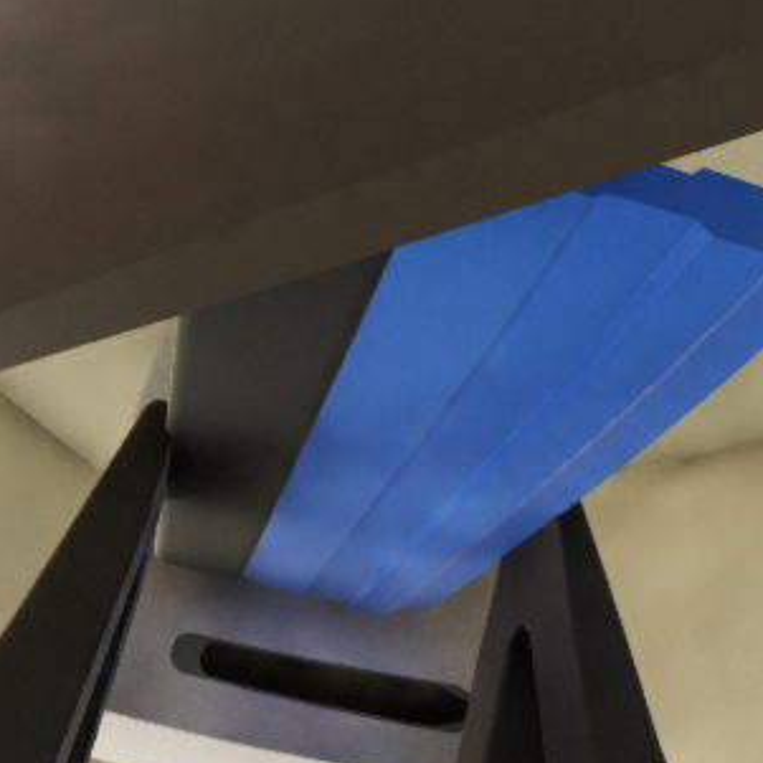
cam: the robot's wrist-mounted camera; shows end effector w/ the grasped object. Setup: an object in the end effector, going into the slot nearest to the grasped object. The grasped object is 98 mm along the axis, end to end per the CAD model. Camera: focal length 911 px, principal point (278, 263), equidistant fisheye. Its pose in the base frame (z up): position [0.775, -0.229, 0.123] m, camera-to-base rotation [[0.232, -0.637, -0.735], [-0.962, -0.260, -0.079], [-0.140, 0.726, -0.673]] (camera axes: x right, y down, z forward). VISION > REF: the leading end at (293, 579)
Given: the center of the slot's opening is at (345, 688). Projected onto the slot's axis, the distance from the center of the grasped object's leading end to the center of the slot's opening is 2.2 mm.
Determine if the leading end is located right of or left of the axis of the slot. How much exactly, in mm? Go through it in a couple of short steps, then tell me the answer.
Leading end at (293, 579), slot at (345, 688)
Gap along the axis ≈ 2.2 mm
Pushed straight in, it lands at (289, 584)
Its miss has a component of 53.7 px left
Scale that way ≈ 6.48 px/mm
Offset = 53.7 / 6.48 = 8.3 mm
So: 8.3 mm left
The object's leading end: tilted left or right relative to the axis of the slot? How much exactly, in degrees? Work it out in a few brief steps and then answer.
Leading end at (293, 579)
50 mm back along its center line: (373, 464)
If it were straight, that would be at (410, 410)
The difference has a component of 39.1 px left
At about 9.2 px/mm, that's 39.1 / 9.2 = 4.3 mm
Its tail end leans asin(4.3 / 50) = 5° that way, so its leading end points right
So: 5 deg right
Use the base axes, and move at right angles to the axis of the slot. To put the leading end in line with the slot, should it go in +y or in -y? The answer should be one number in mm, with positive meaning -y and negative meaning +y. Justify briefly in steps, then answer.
Move right ≈ 8.3 mm, along [0.00, -0.99, -0.14]
Move down in the image ≈ 16.3 mm, along [0.00, -0.14, 0.99]
y: 8.3 × -0.99 + 16.3 × -0.14 = -10.5 mm
So: 10.5
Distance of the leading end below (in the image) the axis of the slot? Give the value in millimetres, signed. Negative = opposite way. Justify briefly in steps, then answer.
Leading end at (293, 579), slot at (345, 688)
Gap along the axis ≈ 2.2 mm
Pushed straight in, it lands at (289, 584)
Its miss has a component of 101.6 px up in the image
Scale that way ≈ 6.23 px/mm
Offset = 101.6 / 6.23 = 16.3 mm
So: -16.3
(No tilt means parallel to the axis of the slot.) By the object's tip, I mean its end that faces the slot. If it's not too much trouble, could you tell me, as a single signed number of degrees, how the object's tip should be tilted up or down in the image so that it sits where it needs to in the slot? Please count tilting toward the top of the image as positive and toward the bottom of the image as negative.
-7°
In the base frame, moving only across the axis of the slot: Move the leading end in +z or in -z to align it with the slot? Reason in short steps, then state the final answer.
Move right ≈ 8.3 mm, along [0.00, -0.99, -0.14]
Move down in the image ≈ 16.3 mm, along [0.00, -0.14, 0.99]
z: 8.3 × -0.14 + 16.3 × 0.99 = 15.0 mm
So: +z
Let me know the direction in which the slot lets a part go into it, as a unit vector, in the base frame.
[-1.00, 0.00, 0.00]
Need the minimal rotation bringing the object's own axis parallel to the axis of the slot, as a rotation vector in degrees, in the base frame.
[0, 8, -4]
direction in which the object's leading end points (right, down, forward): [-0.15, 0.54, 0.83]
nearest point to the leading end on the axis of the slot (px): (349, 685)
